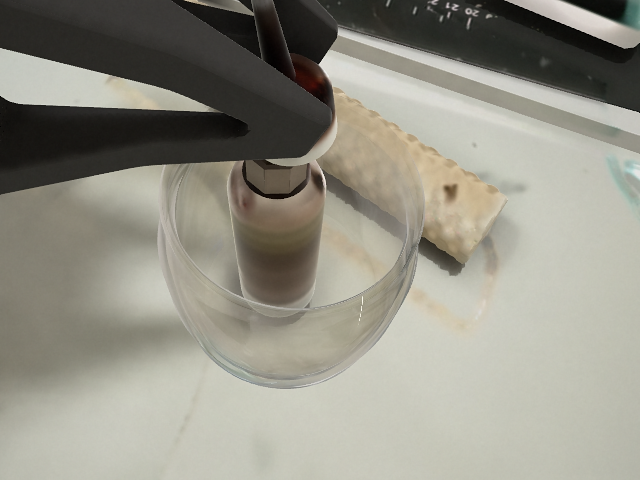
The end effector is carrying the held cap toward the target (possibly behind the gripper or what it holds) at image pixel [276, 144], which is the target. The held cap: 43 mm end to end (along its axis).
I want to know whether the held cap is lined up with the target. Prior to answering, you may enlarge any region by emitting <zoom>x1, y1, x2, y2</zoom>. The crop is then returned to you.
<zoom>150, 20, 400, 270</zoom>
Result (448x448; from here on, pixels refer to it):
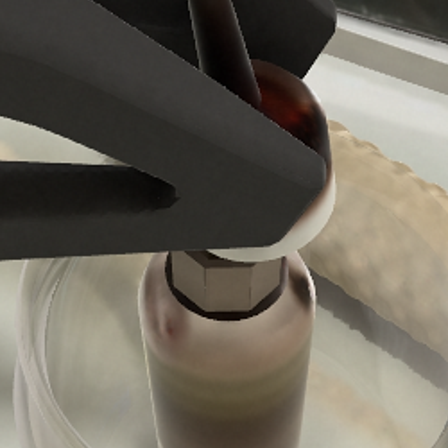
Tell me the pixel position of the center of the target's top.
x=226, y=222
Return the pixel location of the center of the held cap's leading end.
x=258, y=200
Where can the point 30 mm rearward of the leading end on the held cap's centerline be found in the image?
x=217, y=31
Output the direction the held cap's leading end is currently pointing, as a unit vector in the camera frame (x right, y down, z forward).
[0.11, 0.44, 0.89]
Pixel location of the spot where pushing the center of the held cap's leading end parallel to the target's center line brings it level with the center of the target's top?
x=256, y=224
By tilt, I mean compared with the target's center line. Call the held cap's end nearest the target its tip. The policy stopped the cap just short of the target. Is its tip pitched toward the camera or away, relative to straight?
Its tip is pitched away from the camera.
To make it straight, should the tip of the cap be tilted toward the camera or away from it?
The tip should be tilted 3° toward the camera.
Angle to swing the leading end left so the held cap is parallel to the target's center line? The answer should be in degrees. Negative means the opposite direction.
10
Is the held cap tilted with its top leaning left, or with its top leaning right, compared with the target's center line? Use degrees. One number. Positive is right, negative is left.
-10
